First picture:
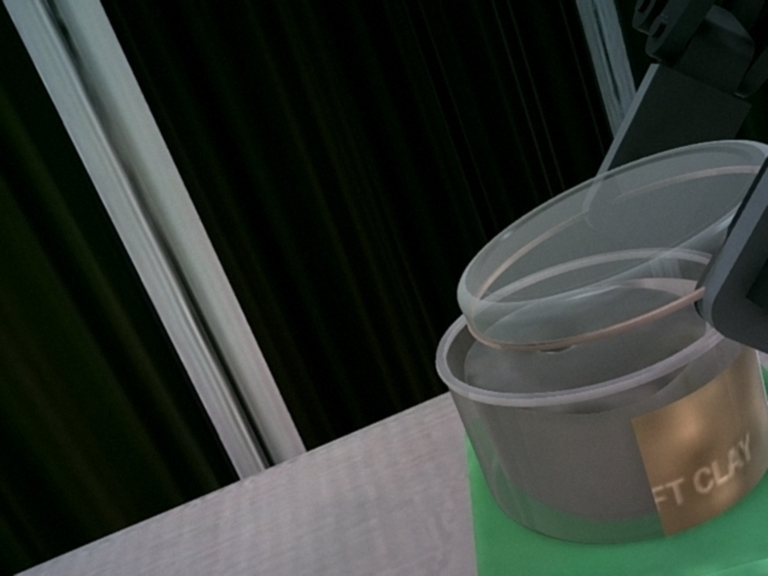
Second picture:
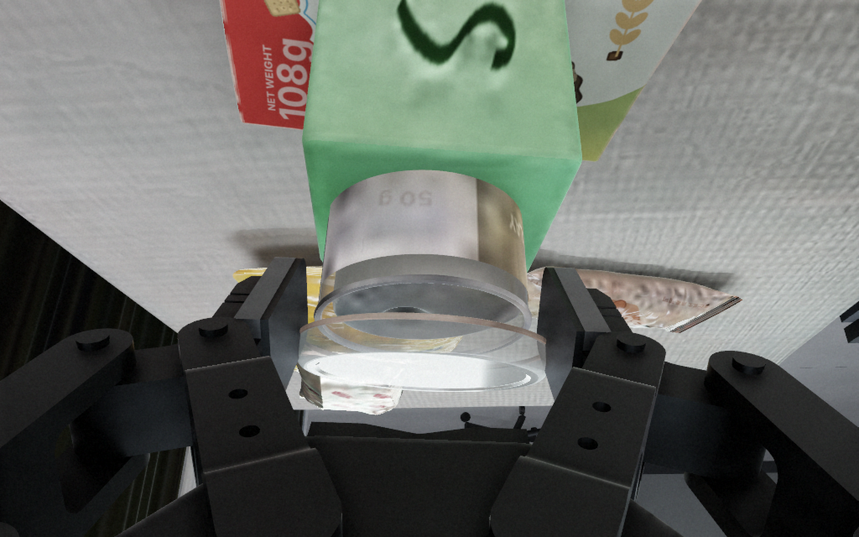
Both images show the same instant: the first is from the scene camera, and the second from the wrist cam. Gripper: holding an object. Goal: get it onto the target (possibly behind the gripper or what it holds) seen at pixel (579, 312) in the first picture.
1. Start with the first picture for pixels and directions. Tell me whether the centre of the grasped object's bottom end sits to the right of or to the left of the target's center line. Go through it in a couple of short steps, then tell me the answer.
Leading end at (621, 254), target at (579, 312)
Gap along the axis ≈ 8.5 mm
Pushed straight on, it lands at (632, 295)
Its miss has a component of 55.2 px to the right
Scale that way ≈ 5.41 px/mm
Offset = 55.2 / 5.41 = 10.2 mm
Answer: Right

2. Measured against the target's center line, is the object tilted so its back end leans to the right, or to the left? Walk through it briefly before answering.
Leading end at (621, 254)
10 mm back along its center line: (599, 208)
If it were straight, that would be at (607, 205)
The difference has a component of 8.1 px to the left
At about 5.68 px/mm, that's 8.1 / 5.68 = 1.4 mm
Its back end leans asin(1.4 / 10) = 8° that way, so its leading end points to the right
Answer: Left

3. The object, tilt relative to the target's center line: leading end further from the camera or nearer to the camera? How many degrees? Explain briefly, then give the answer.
If it were straight, the object would be seen about 69° from end-on
It's seen about 69° from end-on
Its back end leans 69 - 69 = 0°
Answer: 0 deg

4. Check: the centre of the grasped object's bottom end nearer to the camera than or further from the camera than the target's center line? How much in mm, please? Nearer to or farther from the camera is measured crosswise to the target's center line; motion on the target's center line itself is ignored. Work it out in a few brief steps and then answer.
The first picture: leading end at (621, 254), target at (579, 312)
The second picture: leading end at (424, 343), target at (423, 327)
Let g be the gap along the axis, d the offset away from the first picture's camera, and s the offset to the right in the first picture
s ≈ 10.2 mm
In the first picture it looks 8.3 mm out along the axis: 0.91 g + 0.41 d - 0.01 s = 8.3
In the second picture it looks 0.3 mm across the axis (right is positive): -0.98 d + 0.19 s = 0.3
Solving: g = 8.5 mm, d = 1.7 mm
Answer: Further, 1.7 mm

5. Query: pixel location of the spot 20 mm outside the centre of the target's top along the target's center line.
(550, 217)

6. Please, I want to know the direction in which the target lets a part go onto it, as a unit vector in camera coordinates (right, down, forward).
[0.35, 0.88, 0.31]

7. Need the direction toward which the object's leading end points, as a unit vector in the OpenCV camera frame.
[0.47, 0.84, 0.26]

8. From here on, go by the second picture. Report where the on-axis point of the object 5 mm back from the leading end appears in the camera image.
(422, 363)

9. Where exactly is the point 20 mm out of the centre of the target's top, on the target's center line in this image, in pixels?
(422, 399)

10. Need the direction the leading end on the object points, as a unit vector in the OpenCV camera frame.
[0.05, -0.95, 0.31]

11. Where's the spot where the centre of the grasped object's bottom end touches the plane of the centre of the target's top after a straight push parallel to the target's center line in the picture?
(424, 312)
